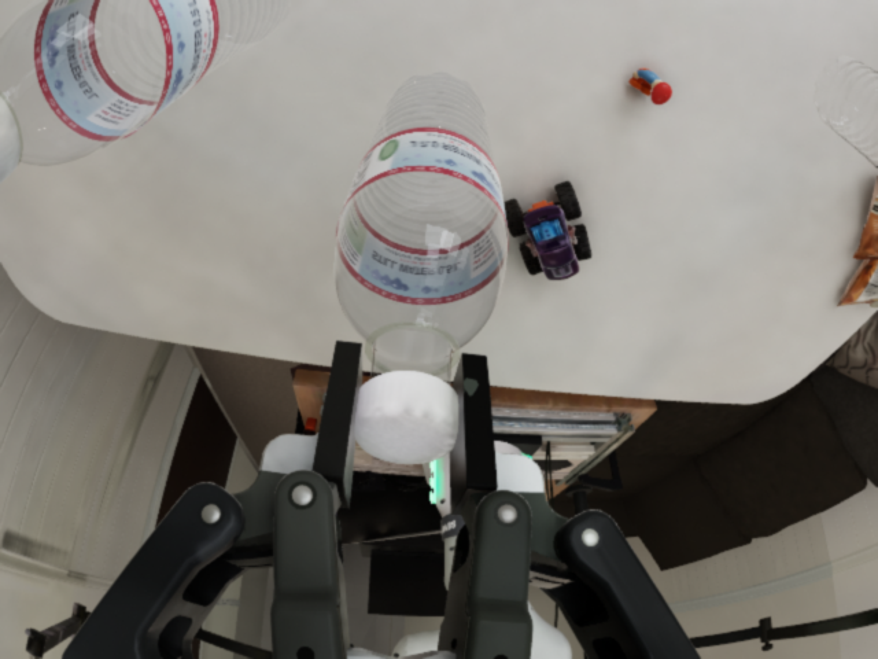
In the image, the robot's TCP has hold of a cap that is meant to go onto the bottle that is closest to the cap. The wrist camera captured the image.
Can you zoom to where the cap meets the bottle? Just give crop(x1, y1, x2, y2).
crop(340, 320, 500, 480)
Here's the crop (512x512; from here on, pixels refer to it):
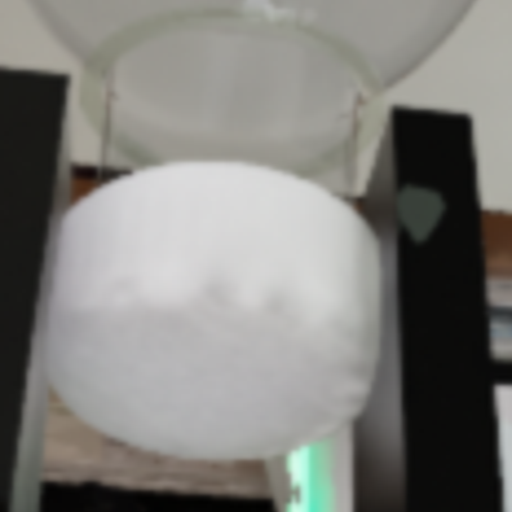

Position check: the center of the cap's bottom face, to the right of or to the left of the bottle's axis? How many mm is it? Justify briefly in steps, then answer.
Leading end at (216, 270), bottle at (224, 202)
Gap along the axis ≈ 5.8 mm
Pushed straight on, it lands at (220, 211)
Its miss has a component of 3.4 px left
Scale that way ≈ 11.57 px/mm
Offset = 3.4 / 11.57 = 0.3 mm
Final answer: Left, 0.3 mm

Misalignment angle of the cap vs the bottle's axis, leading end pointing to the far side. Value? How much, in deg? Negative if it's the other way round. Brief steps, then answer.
If it were straight, the cap would be seen about 62° from end-on
It's seen about 52° from end-on
Its rear end leans 62 - 52 = 10° to the near side, so its leading end points to the far side
Final answer: 10

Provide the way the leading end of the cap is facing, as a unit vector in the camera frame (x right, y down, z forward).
[-0.01, -0.67, 0.75]

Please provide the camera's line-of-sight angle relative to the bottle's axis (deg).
59 degrees

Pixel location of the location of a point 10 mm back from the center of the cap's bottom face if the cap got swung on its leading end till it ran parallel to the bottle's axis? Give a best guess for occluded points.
(209, 377)
